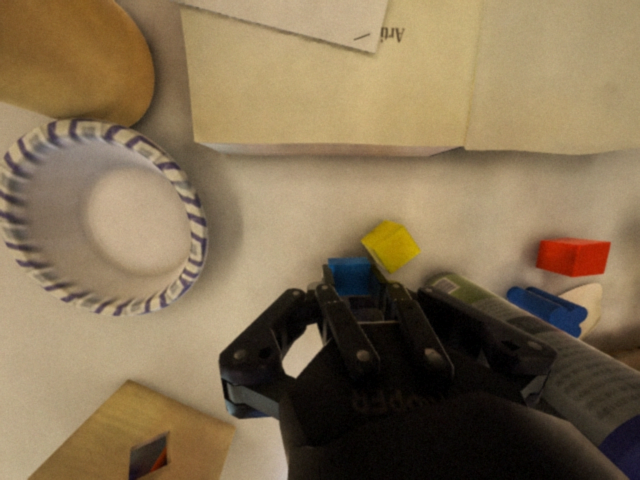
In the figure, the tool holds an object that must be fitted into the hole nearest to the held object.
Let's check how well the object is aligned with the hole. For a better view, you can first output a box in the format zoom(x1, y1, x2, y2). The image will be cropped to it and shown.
zoom(280, 210, 440, 370)
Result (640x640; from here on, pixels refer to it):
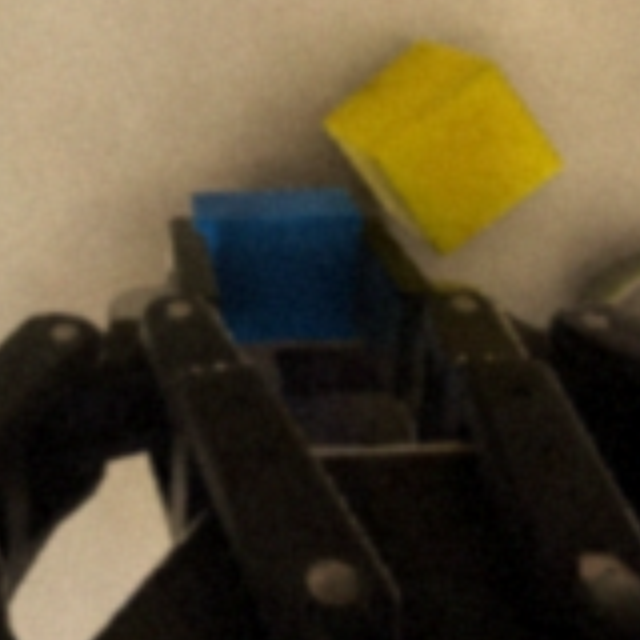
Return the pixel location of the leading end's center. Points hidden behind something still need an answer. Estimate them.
x=271, y=324
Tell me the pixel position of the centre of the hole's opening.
x=363, y=368
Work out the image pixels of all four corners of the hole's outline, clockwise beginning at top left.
x=272, y=349, x=430, y=343, x=464, y=388, x=287, y=396
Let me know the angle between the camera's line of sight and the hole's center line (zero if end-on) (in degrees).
60.1
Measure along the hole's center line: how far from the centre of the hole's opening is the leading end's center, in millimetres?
11.5 mm
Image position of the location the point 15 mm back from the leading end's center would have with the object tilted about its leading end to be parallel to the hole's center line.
x=271, y=261
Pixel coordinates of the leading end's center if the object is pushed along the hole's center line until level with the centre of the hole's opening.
x=270, y=370
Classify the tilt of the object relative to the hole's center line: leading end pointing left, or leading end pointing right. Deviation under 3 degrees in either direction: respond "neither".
neither
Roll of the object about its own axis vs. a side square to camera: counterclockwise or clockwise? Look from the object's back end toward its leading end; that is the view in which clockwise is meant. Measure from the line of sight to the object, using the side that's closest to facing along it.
counterclockwise
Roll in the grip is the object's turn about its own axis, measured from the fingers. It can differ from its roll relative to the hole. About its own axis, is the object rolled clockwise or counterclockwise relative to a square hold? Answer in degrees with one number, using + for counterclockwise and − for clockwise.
-1.5
